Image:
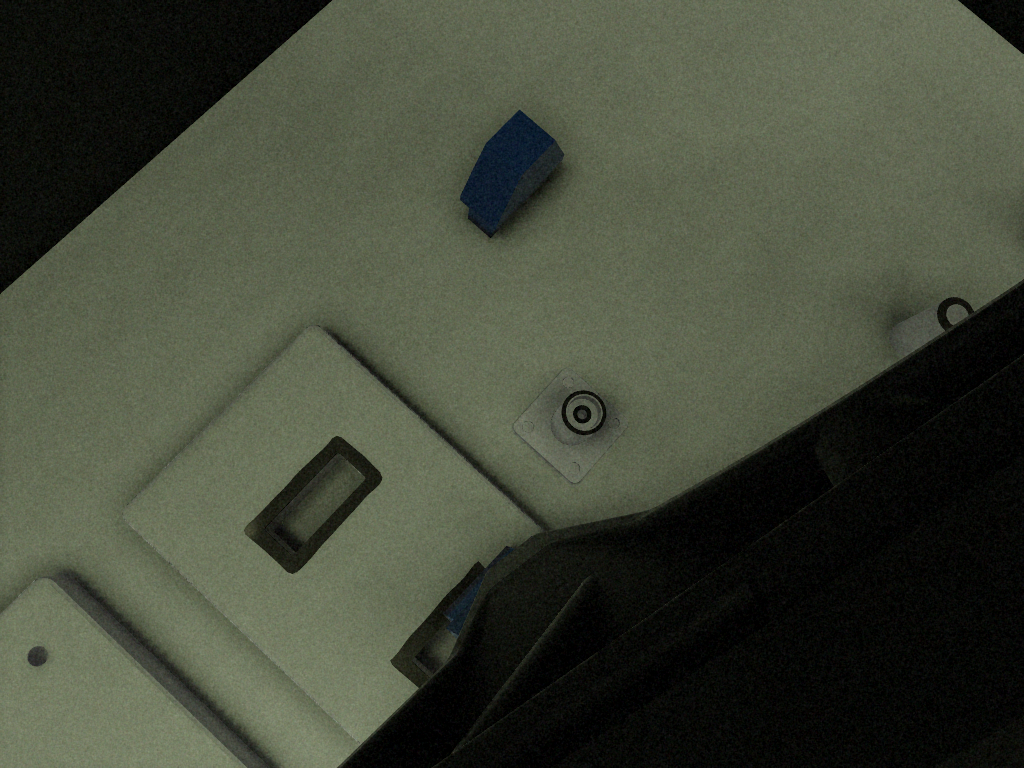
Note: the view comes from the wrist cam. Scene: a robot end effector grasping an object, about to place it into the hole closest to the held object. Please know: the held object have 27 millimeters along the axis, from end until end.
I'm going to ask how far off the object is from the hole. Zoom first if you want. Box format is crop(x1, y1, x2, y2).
crop(300, 438, 630, 768)
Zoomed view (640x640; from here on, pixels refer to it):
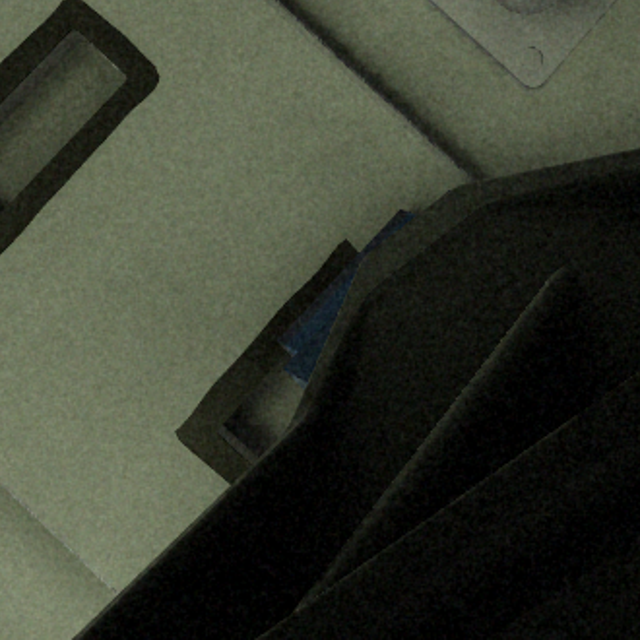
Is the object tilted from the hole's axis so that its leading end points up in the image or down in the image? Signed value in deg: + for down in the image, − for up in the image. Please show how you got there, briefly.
Leading end at [367, 304]
10 mm back along its center line: [410, 323]
If it were straight, that would be at [375, 308]
The difference has a component of 16.2 px down in the image
At about 11.83 px/mm, that's 16.2 / 11.83 = 1.4 mm
Its rear end leans asin(1.4 / 10) = 8° that way, so its leading end points up in the image
So: -8
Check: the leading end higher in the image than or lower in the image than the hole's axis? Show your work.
Leading end at [367, 304], hole at [321, 391]
Gap along the axis ≈ 4.5 mm
Pushed straight in, it lands at [364, 302]
Its miss has a component of 89.2 px up in the image
Scale that way ≈ 10.93 px/mm
Offset = 89.2 / 10.93 = 8.2 mm
So: higher
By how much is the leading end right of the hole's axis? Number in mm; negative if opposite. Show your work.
Leading end at [367, 304], hole at [321, 391]
Gap along the axis ≈ 4.5 mm
Pushed straight in, it lands at [364, 302]
Its miss has a component of 42.0 px right
Scale that way ≈ 10.57 px/mm
Offset = 42.0 / 10.57 = 4.0 mm
So: 4.0
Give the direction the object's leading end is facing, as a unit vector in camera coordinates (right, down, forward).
[-0.39, 0.05, 0.92]
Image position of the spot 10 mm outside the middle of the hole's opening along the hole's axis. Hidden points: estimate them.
[326, 401]
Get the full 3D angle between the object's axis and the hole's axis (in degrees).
20°
